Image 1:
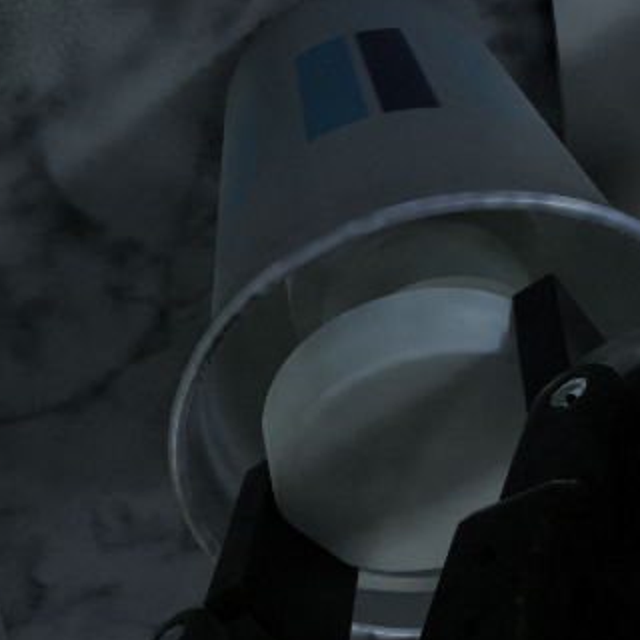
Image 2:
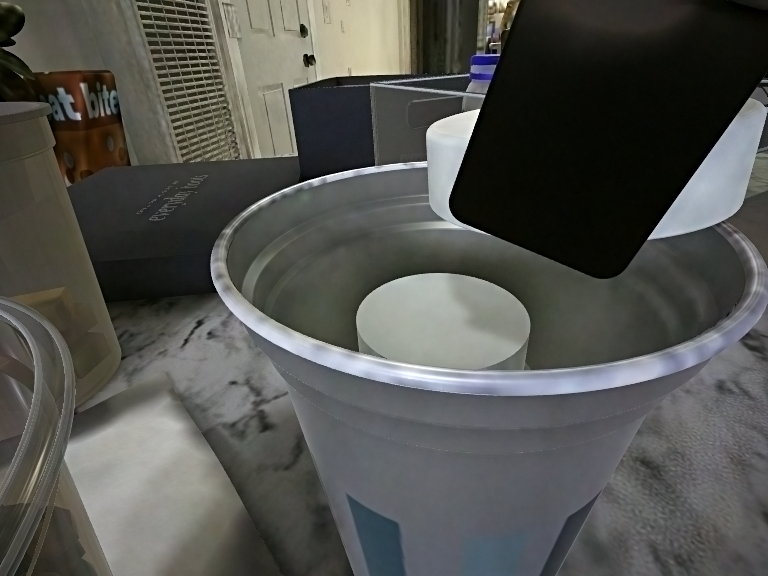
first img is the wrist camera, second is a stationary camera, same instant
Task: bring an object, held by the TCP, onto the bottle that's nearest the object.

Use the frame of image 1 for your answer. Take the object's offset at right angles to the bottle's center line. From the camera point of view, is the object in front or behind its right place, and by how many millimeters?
In front, 22 mm

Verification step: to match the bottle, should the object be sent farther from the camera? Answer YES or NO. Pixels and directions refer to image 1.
YES

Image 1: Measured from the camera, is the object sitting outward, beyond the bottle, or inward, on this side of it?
Inward

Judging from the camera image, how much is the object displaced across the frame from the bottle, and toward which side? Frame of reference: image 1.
6 mm toward the left

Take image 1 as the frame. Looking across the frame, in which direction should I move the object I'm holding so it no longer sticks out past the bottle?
To the right.

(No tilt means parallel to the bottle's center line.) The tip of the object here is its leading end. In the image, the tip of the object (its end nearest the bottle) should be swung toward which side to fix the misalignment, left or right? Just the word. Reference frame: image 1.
right

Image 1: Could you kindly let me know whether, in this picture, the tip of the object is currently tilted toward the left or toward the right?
The tip is tilted toward the left.

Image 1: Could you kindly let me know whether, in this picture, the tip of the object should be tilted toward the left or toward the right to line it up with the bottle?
The tip should be tilted toward the right.

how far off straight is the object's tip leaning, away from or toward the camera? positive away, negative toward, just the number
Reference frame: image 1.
-4°

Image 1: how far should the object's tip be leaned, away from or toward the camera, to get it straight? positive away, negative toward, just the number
+4°
